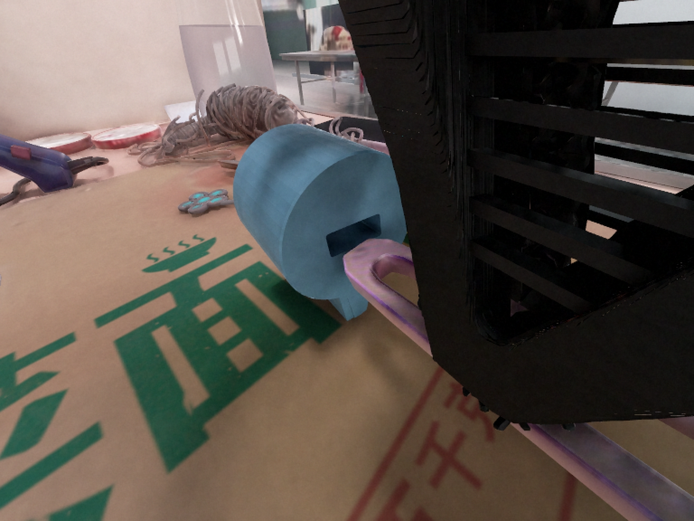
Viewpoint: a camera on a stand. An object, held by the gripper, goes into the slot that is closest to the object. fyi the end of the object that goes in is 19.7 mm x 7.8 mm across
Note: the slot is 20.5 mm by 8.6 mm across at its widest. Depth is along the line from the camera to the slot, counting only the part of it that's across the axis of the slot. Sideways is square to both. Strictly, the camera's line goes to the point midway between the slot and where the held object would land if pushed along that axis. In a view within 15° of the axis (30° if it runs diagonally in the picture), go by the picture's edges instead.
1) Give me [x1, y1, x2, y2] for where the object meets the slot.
[280, 200, 420, 340]
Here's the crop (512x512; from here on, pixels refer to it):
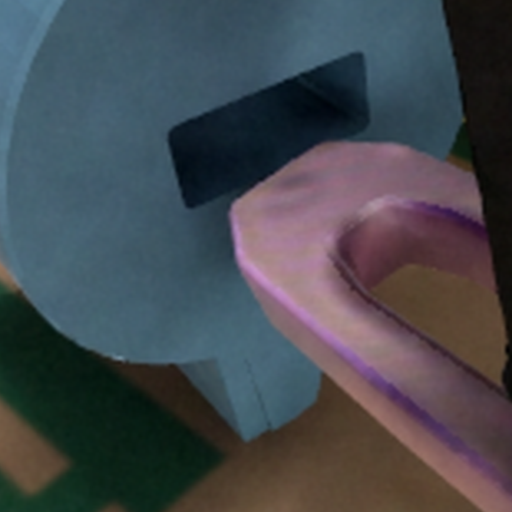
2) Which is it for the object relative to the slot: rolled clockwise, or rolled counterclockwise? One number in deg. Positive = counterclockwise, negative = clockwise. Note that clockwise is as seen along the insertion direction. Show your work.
Across its leading end, its midline runs from [230, 243] to [342, 162]
Matched to the slot, that would run from [227, 232] to [344, 173]
So it's rolled about 11° counterclockwise
Answer: 11
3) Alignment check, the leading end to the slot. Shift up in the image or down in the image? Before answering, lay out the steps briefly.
Leading end at [287, 202], slot at [276, 128]
Gap along the axis ≈ 3.7 mm
Pushed straight in, it lands at [261, 180]
Its miss has a component of 50.1 px down in the image
Scale that way ≈ 11.95 px/mm
Offset = 50.1 / 11.95 = 4.2 mm
Answer: Up
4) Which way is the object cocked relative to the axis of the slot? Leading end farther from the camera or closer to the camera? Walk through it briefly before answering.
Leading end at [287, 202]
20 mm back along its center line: [468, 314]
If it were straight, that would be at [460, 342]
The difference has a component of 9.1 px closer to the camera
At about 6.86 px/mm, that's 9.1 / 6.86 = 1.3 mm
Its tail end leans asin(1.3 / 20) = 4° that way, so its leading end points farther from the camera
Answer: Farther
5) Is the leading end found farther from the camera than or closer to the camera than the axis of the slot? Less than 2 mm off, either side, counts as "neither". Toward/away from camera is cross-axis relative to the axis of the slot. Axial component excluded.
Farther
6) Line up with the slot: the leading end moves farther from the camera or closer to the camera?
Closer
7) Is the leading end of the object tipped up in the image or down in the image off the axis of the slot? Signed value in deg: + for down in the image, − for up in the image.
5
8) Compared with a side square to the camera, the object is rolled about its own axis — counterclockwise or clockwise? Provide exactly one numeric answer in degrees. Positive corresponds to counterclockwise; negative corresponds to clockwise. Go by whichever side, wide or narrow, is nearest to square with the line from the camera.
-30
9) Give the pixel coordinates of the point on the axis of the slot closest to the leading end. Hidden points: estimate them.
[303, 148]
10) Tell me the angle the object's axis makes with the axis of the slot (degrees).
6°
